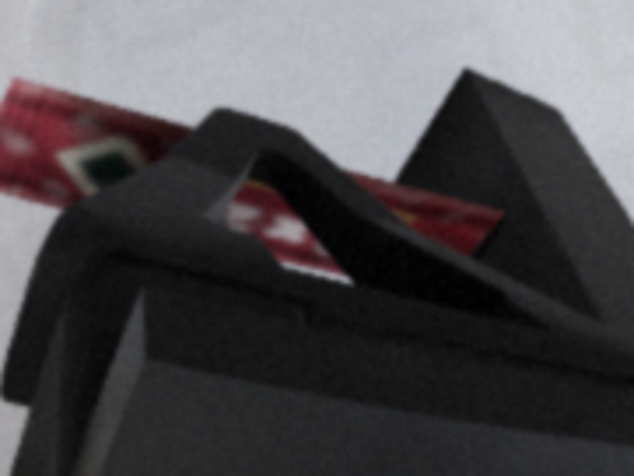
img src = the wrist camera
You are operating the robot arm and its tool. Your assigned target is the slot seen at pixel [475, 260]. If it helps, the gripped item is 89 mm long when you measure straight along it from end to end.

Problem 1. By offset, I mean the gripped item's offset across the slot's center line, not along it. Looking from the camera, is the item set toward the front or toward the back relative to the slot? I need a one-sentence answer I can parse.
It is set toward the front.

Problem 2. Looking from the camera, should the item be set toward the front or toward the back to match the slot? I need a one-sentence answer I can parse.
It should be set toward the back.

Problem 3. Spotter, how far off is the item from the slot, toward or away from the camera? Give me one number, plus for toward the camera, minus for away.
+10.9 mm

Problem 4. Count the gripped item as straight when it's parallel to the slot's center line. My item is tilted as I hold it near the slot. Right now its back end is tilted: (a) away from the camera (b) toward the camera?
b

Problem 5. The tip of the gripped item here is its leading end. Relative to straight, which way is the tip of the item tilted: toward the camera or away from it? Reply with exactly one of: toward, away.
away

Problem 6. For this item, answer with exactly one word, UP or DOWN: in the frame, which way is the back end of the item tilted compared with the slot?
DOWN
